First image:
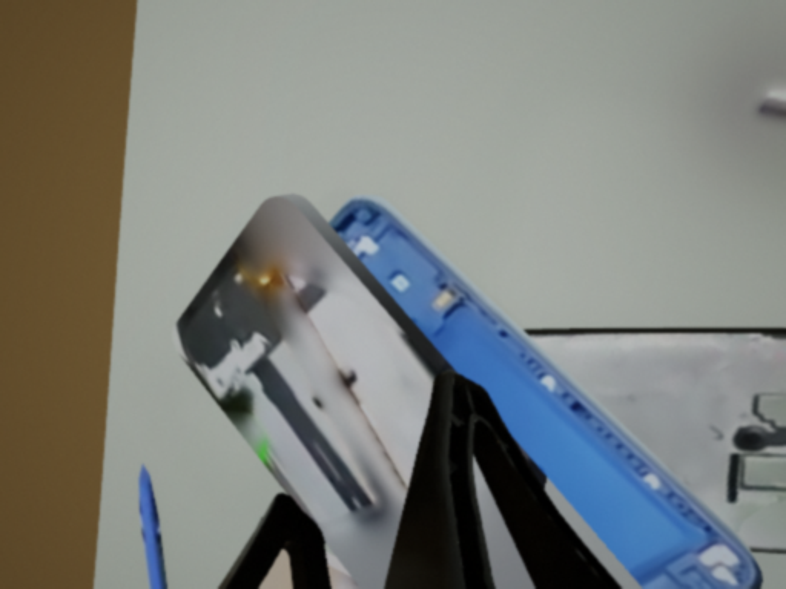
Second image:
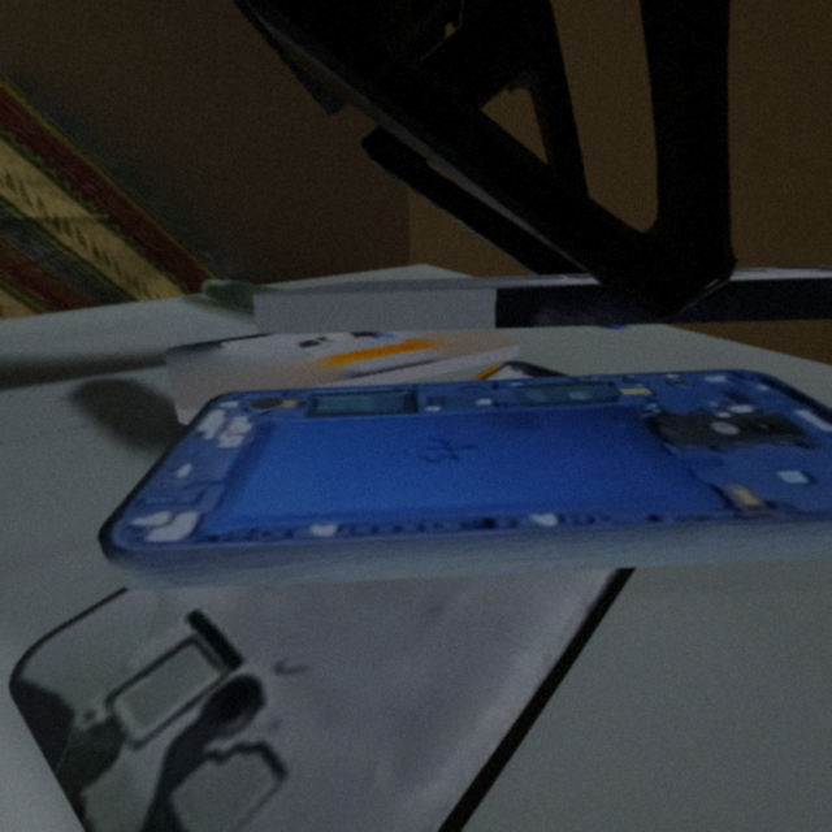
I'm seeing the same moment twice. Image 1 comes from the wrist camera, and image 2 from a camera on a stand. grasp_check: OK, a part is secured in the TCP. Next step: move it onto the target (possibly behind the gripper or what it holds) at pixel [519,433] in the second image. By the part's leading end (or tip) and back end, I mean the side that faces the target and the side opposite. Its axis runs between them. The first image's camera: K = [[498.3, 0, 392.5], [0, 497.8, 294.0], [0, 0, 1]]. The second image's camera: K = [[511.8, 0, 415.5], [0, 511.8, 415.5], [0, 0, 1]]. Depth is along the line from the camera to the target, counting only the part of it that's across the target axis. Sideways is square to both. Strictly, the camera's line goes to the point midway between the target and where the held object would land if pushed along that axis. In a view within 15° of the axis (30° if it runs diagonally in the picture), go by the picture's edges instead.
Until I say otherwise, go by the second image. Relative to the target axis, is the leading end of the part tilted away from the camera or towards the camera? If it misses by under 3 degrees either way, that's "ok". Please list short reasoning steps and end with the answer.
Leading end at [598, 306]
10 mm back along its center line: [601, 263]
If it were straight, that would be at [604, 264]
The difference has a component of 1.1 px away from the camera
At about 0.71 px/mm, that's 1.1 / 0.71 = 1.5 mm
Its back end leans asin(1.5 / 10) = 9° that way, so its leading end points towards the camera
Final answer: towards

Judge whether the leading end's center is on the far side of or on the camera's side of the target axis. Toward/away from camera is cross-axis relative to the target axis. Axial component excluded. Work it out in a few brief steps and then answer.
The second image: leading end at [598, 306], target at [519, 433]
The first image: leading end at [382, 454], target at [467, 441]
Let g be the gap along the axis, d the offset away from the second image's camera, and s the offset to the right in the second image
s ≈ 15.4 mm
In the second image it looks 32.3 mm out along the axis: 0.89 g + 0.46 d - 0.03 s = 32.3
In the first image it looks -20.6 mm across the axis (right is positive): -0.65 d - 0.76 s = -20.6
Solving: g = 29.7 mm, d = 13.7 mm
Final answer: far side

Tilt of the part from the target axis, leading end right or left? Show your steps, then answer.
Leading end at [598, 306]
10 mm back along its center line: [601, 263]
If it were straight, that would be at [604, 264]
The difference has a component of 2.8 px left
At about 4.48 px/mm, that's 2.8 / 4.48 = 0.6 mm
Its back end leans asin(0.6 / 10) = 3° that way, so its leading end points right
Final answer: right

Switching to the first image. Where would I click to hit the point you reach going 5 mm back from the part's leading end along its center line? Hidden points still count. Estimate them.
[375, 464]

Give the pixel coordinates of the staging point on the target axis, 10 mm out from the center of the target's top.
[461, 455]

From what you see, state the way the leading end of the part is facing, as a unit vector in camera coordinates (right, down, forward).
[0.42, -0.28, 0.87]

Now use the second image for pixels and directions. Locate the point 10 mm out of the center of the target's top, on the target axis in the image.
[522, 397]

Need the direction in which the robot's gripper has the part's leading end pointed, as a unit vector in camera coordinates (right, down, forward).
[0.04, 0.96, 0.28]

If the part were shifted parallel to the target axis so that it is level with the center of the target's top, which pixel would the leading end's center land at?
[583, 417]

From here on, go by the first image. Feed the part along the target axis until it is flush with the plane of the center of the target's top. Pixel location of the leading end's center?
[412, 415]
